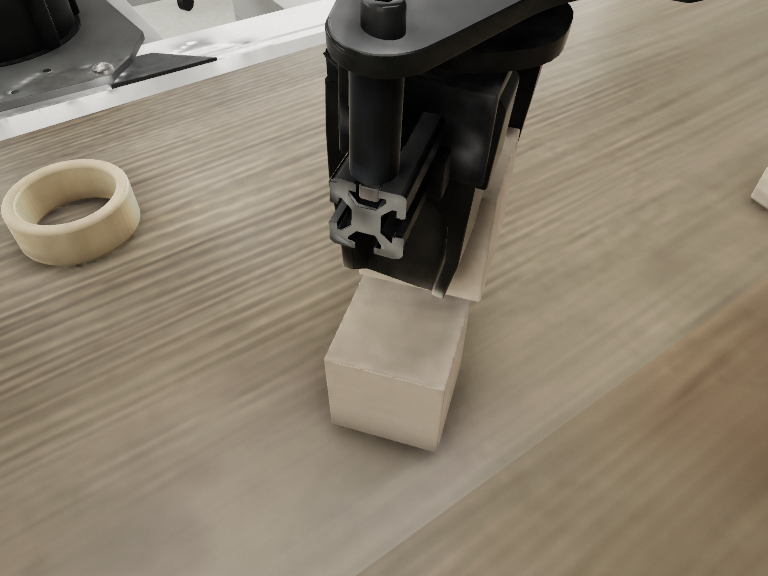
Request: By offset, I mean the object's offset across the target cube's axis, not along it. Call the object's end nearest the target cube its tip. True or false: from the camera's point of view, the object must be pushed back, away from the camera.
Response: False

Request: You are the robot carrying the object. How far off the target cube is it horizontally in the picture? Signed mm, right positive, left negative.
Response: +6.9 mm
